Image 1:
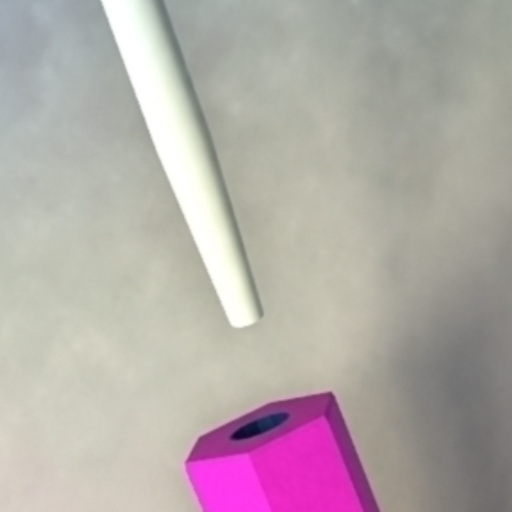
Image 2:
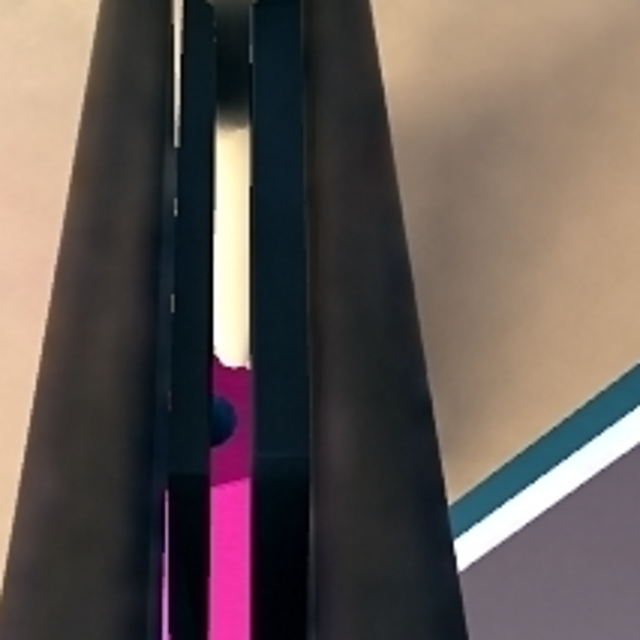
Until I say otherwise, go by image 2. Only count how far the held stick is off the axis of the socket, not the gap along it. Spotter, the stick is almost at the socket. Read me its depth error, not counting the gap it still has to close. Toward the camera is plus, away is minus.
-1.9 mm
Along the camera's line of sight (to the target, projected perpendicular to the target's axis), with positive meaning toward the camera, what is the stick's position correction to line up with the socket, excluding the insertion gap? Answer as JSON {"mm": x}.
{"mm": 1.9}
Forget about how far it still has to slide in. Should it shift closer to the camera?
Yes
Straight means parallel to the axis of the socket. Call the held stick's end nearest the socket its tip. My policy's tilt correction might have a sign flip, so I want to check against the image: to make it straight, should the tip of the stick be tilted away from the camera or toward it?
The tip should be tilted toward the camera.
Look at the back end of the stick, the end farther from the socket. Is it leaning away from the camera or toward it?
Toward it
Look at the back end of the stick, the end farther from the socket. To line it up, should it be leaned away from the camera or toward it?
Away
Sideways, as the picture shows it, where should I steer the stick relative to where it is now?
Further left
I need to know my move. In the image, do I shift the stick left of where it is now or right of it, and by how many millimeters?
Left of it, 2.9 mm
